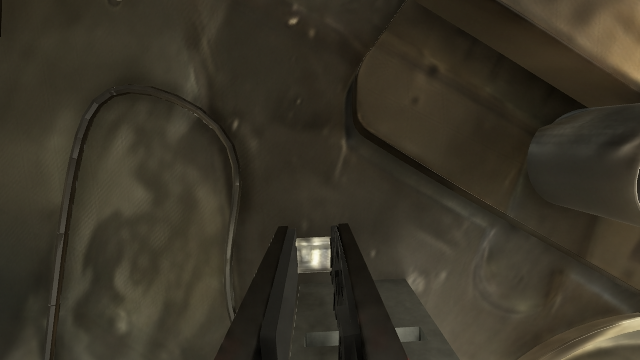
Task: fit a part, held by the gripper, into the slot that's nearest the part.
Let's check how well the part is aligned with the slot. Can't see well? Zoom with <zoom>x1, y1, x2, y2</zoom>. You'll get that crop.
<zoom>240, 200, 400, 360</zoom>
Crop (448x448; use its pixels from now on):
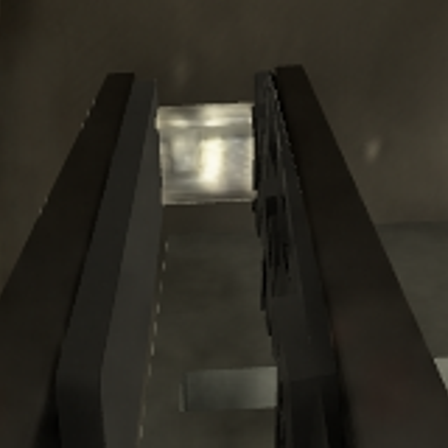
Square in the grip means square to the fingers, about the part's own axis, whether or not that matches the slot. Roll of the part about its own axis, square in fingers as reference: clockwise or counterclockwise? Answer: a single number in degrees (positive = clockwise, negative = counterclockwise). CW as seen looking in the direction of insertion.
-1
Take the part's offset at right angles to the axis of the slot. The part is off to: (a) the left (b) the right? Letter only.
a
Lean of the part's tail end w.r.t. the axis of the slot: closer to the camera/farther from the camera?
closer
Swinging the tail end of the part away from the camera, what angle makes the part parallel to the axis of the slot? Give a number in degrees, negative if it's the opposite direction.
7
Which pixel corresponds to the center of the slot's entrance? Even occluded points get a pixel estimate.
(244, 387)
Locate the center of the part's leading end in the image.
(210, 195)
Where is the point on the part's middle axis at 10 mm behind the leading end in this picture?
(207, 130)
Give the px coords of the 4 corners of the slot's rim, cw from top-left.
(181, 371), (304, 365), (311, 404), (178, 412)
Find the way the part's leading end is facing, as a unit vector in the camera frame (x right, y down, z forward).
[0.04, 0.97, 0.24]
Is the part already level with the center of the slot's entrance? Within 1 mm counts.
no
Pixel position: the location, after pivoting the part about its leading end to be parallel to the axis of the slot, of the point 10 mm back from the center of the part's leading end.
(206, 126)
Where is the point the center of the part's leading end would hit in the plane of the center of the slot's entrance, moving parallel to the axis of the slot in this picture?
(221, 391)
